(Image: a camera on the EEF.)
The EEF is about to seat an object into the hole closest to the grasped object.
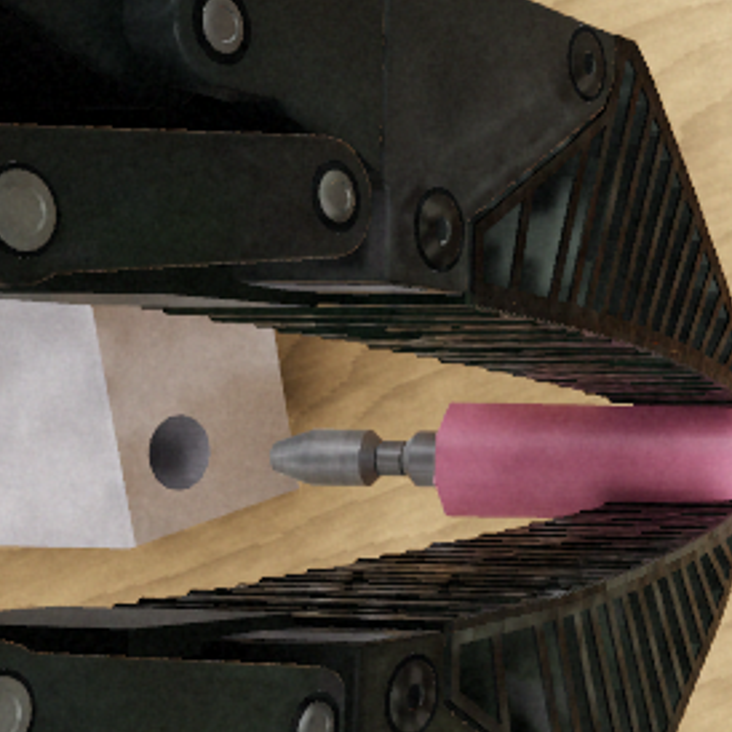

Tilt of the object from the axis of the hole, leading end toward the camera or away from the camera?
toward

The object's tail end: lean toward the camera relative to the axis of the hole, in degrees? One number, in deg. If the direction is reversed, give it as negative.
-18

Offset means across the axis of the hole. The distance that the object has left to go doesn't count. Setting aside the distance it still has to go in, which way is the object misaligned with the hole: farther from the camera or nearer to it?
Nearer

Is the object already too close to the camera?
Yes

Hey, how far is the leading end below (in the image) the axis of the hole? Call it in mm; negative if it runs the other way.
+0.3
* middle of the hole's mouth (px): [179, 452]
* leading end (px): [274, 456]
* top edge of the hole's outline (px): [181, 414]
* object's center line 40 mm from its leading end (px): [669, 462]
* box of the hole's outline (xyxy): [148, 414, 210, 490]
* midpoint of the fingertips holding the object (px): [703, 463]
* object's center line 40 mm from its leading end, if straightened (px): [619, 460]
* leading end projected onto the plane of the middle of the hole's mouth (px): [150, 455]
